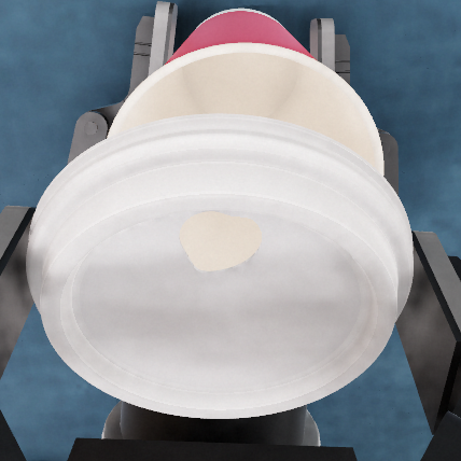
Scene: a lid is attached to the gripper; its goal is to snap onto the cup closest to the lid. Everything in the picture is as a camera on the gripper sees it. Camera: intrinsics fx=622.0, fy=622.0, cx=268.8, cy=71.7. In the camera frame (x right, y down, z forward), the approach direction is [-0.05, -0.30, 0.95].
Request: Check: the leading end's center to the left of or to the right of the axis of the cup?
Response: Left
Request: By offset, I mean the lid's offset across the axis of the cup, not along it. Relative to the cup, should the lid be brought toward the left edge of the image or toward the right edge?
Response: It should be brought toward the right edge.
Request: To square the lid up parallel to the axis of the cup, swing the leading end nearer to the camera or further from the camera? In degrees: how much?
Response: Further, 15 deg
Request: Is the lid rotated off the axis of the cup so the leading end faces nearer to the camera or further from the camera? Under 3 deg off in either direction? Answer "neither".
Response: Nearer
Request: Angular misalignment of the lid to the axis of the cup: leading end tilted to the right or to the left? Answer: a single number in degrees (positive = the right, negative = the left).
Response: 1
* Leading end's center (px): (223, 265)
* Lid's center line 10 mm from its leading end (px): (221, 304)
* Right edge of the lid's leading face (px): (409, 265)
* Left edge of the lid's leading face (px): (32, 265)
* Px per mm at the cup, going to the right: 3.6
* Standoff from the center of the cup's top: 39.0 mm
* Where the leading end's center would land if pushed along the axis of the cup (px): (226, 181)
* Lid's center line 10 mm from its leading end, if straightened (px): (222, 294)
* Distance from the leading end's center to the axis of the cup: 5.1 mm
